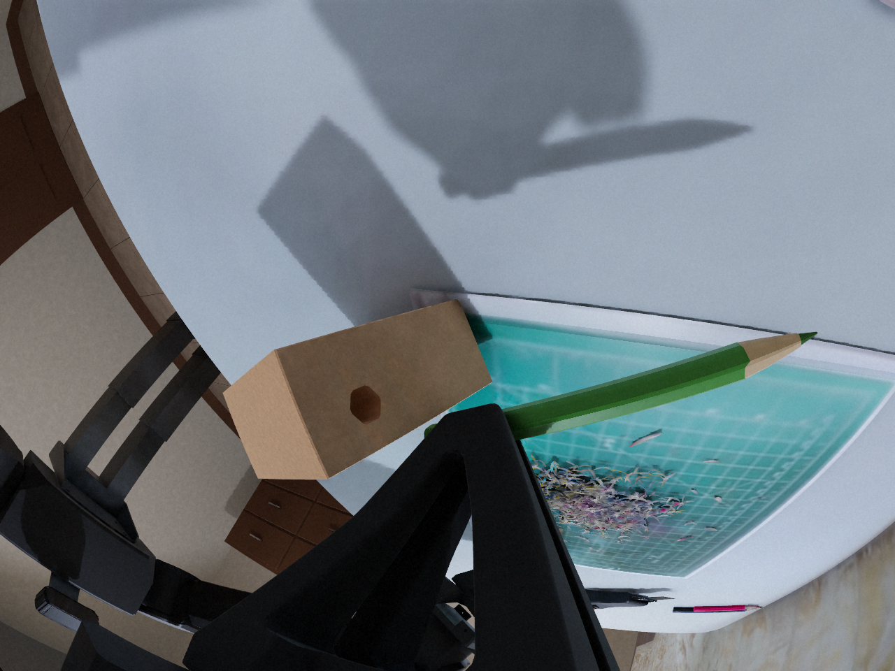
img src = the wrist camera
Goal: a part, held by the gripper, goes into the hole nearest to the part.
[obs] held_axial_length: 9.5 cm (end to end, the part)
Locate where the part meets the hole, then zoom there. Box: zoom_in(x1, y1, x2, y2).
zoom_in(310, 320, 560, 570)
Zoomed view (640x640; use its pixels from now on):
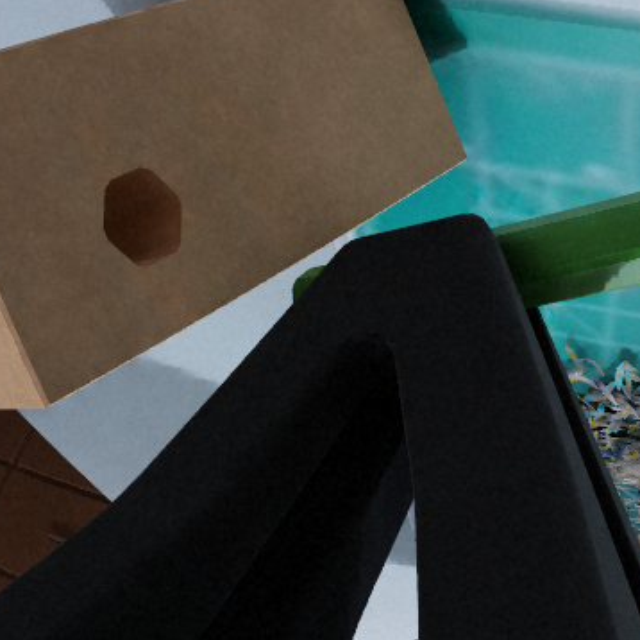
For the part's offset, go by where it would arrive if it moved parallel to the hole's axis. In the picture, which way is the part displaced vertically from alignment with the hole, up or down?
Down
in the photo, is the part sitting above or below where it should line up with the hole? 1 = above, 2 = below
2
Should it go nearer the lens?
Yes
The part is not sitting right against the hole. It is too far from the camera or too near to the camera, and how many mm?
Too far from the camera, by 7 mm.
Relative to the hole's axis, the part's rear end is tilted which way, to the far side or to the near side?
Far side
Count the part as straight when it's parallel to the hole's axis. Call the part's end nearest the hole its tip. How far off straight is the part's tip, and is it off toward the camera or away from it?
15.1°, toward the camera
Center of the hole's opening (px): (143, 216)
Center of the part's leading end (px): (310, 307)
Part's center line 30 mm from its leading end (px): (598, 248)
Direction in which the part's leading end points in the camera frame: [-0.85, 0.28, 0.44]
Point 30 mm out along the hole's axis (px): (335, 155)
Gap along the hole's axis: 15 mm
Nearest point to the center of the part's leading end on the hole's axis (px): (229, 189)
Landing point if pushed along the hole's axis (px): (219, 322)
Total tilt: 15.1°
